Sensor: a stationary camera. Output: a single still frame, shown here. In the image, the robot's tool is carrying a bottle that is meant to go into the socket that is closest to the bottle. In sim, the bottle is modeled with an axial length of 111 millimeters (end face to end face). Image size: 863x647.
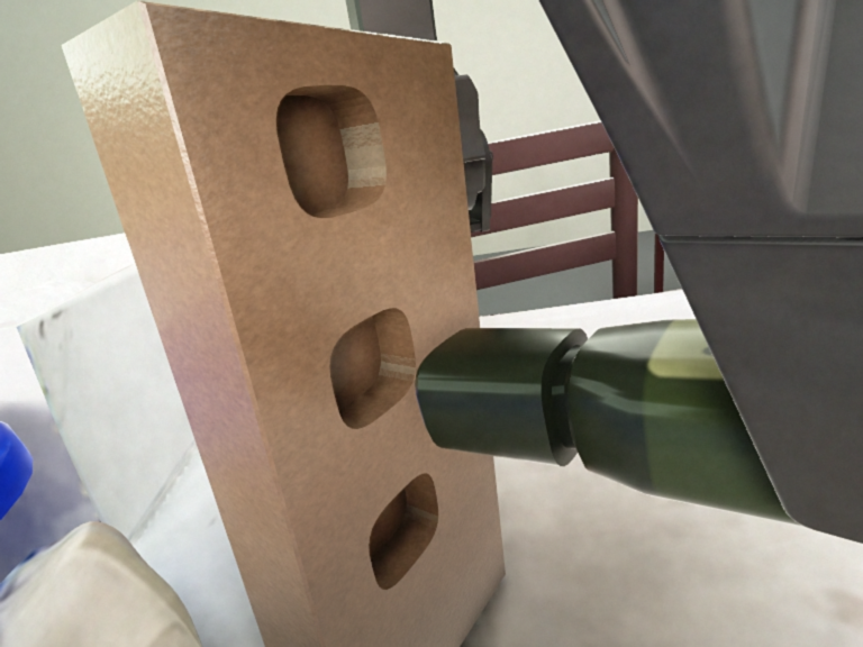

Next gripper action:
Tilt the bottle's back end 5 deg toward the bottom of the picture and 5 deg further from the camera, pivoting on its leading end. Move the bottle 2 mm nearer to the camera. Then slide it straight in.
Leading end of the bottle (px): (450, 385)
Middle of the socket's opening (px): (377, 366)
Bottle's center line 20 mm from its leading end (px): (545, 392)
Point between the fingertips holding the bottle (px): (836, 442)
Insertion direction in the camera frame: [-0.81, -0.10, 0.57]
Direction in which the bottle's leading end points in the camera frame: [-0.78, 0.01, 0.63]
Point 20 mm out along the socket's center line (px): (456, 382)
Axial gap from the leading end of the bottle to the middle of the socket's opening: 18 mm
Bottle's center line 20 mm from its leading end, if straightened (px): (547, 404)
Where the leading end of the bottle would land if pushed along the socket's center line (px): (381, 371)
